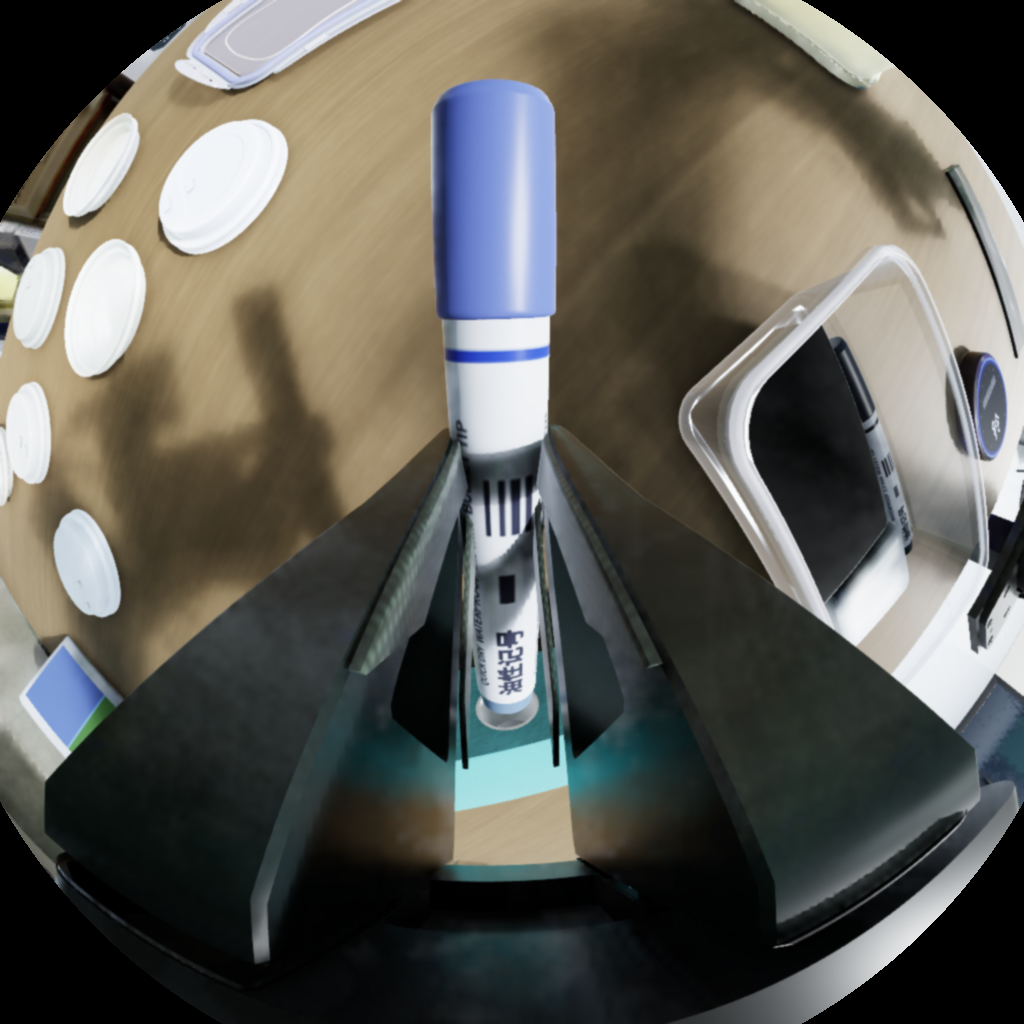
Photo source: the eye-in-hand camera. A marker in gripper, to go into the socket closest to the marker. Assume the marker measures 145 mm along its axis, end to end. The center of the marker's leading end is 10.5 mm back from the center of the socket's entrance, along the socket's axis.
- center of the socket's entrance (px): (507, 705)
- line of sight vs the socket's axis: 32 degrees
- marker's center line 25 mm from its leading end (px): (504, 646)
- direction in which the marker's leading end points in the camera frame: [0.01, 0.85, 0.52]
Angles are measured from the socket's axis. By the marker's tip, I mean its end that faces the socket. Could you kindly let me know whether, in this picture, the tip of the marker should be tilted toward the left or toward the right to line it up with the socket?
The tip should be tilted toward the right.
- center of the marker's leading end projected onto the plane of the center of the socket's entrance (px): (510, 713)
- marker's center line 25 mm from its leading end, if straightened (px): (496, 646)
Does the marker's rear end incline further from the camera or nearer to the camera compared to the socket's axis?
nearer
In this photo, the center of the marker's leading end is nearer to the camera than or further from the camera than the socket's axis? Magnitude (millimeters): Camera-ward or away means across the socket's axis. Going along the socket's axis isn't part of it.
3.2 mm nearer
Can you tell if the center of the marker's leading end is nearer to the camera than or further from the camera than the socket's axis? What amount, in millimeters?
3.2 mm nearer
